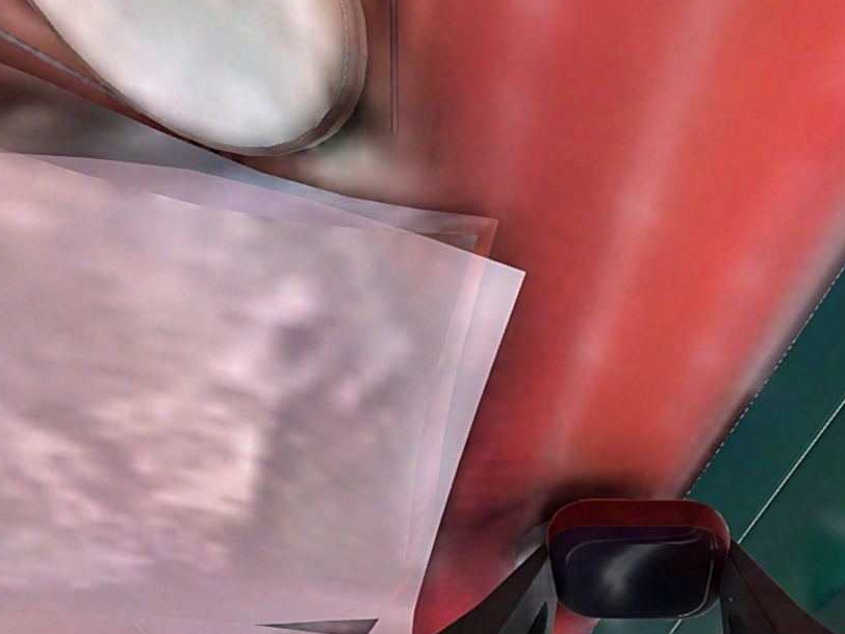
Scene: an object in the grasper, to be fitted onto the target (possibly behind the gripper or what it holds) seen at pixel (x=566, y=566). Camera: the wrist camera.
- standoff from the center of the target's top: 7.4 mm
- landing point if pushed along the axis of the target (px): (631, 520)
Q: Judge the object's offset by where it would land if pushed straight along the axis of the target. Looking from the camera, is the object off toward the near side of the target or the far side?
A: Near side
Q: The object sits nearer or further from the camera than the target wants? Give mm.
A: Nearer, 15.4 mm.
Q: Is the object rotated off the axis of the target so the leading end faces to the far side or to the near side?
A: far side
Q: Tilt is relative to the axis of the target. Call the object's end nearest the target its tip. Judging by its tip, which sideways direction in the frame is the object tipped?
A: Right
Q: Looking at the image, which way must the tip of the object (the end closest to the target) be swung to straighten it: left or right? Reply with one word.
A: left
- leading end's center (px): (637, 542)
